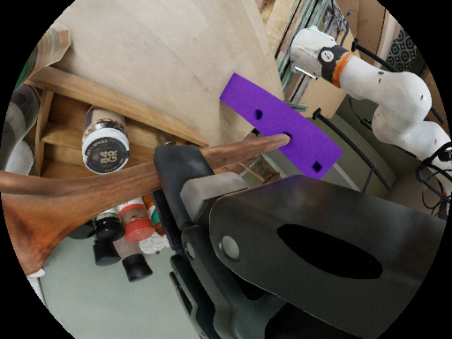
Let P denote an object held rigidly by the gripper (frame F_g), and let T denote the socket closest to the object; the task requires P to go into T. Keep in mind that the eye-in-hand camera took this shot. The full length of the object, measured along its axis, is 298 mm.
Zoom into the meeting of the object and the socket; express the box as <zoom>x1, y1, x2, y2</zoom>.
<zoom>220, 90, 320, 190</zoom>
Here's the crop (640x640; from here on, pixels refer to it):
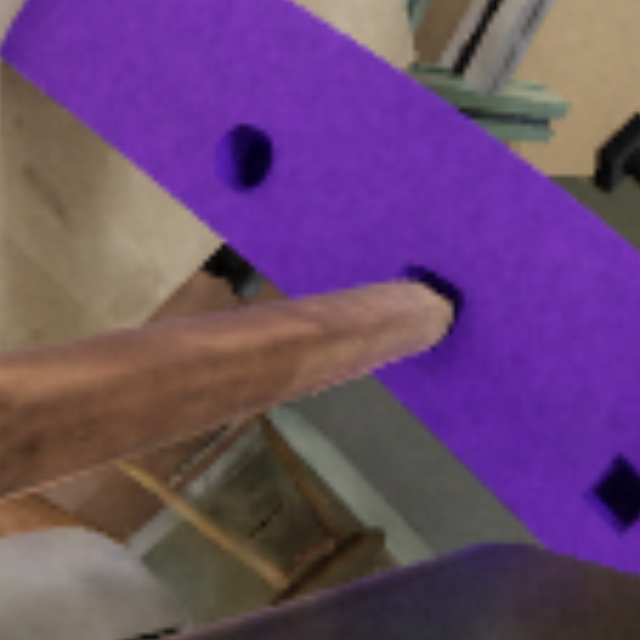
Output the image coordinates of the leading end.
(420, 314)
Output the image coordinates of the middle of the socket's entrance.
(421, 306)
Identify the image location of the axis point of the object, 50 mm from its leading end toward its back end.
(329, 334)
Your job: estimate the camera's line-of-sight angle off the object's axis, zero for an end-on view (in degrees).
19°
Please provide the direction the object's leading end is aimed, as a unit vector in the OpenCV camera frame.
[0.64, -0.24, 0.73]
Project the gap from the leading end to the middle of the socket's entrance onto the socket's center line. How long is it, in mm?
Hard to tell from this far: probably 0 to 7 mm. A closer look would settle it.
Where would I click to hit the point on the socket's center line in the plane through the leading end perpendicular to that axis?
(418, 305)
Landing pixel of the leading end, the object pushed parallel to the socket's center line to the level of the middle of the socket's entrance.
(423, 314)
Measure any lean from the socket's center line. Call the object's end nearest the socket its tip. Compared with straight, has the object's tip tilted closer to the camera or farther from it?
Farther from the camera.
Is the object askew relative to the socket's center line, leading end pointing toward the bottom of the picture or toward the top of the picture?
up
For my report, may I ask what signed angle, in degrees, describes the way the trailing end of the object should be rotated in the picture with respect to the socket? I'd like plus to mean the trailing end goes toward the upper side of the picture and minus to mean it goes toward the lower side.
+8°
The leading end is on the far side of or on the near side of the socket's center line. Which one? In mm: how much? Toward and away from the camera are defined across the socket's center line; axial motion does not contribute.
near side, 0.9 mm
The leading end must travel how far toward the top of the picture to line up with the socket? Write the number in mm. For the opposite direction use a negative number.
1.6
